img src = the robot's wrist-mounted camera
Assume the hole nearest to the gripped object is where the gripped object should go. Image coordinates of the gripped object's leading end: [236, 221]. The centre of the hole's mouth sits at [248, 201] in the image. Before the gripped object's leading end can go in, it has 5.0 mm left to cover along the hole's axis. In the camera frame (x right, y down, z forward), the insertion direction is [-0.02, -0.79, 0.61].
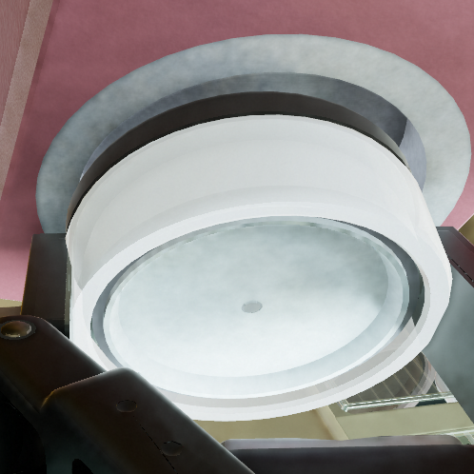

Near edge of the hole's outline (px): [230, 76]
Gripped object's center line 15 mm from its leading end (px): [246, 278]
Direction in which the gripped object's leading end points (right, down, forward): [-0.03, -0.74, 0.67]
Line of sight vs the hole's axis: 52°
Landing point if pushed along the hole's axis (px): [233, 202]
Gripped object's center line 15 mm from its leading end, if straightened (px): [245, 281]

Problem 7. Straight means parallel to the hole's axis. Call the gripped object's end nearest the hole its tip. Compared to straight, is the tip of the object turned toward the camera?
No

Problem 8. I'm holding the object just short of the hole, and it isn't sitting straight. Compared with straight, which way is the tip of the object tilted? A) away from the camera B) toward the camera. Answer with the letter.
A

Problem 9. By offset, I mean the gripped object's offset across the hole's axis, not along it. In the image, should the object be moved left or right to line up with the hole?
Right

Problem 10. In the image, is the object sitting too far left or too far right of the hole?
Left

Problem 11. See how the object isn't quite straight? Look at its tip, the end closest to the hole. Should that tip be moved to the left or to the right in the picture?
Right

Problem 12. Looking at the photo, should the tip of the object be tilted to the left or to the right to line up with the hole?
To the right.
